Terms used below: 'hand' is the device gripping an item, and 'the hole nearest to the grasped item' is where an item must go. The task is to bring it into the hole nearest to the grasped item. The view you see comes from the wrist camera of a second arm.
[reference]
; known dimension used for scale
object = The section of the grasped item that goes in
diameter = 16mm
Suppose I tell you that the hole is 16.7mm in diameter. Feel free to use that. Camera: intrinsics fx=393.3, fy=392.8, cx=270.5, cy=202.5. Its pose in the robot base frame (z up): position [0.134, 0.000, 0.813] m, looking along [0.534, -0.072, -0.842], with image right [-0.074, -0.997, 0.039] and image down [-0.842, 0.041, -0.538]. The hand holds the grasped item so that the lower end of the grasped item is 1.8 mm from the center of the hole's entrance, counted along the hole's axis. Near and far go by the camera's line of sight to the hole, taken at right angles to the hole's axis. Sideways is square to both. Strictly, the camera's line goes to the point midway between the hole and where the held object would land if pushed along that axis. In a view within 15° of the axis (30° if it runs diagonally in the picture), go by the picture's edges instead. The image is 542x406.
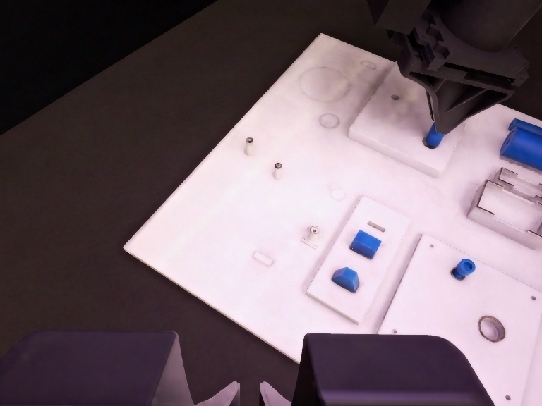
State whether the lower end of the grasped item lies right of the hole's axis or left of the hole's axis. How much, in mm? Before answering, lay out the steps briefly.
Lower end at (432, 141), hole at (430, 142)
Gap along the axis ≈ 1.8 mm
Pushed straight in, it lands at (431, 142)
Its miss has a component of 1.0 px right
Scale that way ≈ 0.98 px/mm
Offset = 1.0 / 0.98 = 1.0 mm
=> right, 1.0 mm

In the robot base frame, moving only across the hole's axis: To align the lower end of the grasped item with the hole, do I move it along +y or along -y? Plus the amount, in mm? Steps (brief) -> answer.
Move right ≈ -1.1 mm, along [-0.61, -0.80, 0.00]
Move farther from the camera ≈ -1.3 mm, along [0.80, -0.61, 0.00]
y: -1.1 × -0.8 + -1.3 × -0.61 = 1.7 mm
=> +y, 1.7 mm

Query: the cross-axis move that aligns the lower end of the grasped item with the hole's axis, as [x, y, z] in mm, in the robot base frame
[-0.4, 1.6, 0.0]

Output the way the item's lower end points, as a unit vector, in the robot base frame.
[0.00, 0.00, -1.00]

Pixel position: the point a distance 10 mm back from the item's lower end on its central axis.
(436, 134)

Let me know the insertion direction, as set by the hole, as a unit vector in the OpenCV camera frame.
[-0.04, 0.54, 0.84]

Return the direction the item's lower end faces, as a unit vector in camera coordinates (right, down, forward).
[-0.04, 0.54, 0.84]

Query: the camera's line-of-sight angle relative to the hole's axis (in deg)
47°

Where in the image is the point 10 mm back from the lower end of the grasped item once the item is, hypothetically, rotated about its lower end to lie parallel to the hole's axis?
(436, 134)
